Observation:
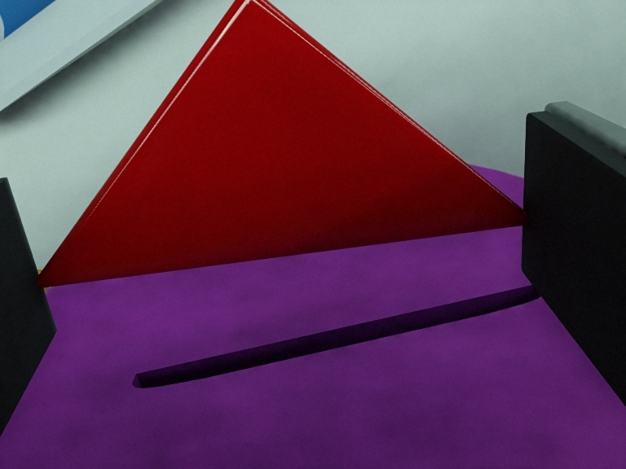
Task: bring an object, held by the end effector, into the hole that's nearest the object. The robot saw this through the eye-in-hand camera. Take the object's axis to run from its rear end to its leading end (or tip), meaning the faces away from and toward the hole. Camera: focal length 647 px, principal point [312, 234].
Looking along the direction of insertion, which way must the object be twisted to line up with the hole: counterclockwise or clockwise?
counterclockwise

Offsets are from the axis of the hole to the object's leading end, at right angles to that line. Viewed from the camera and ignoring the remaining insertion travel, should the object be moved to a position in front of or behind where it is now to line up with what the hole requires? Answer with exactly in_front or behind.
behind

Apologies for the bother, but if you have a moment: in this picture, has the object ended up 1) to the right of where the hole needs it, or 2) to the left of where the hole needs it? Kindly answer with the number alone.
2

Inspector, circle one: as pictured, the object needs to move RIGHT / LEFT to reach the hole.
Right

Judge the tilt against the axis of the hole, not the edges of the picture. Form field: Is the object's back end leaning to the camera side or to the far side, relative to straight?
The back end leans 9° to the far side.

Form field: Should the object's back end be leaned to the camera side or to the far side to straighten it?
The back end should be leaned 9° to the camera side.
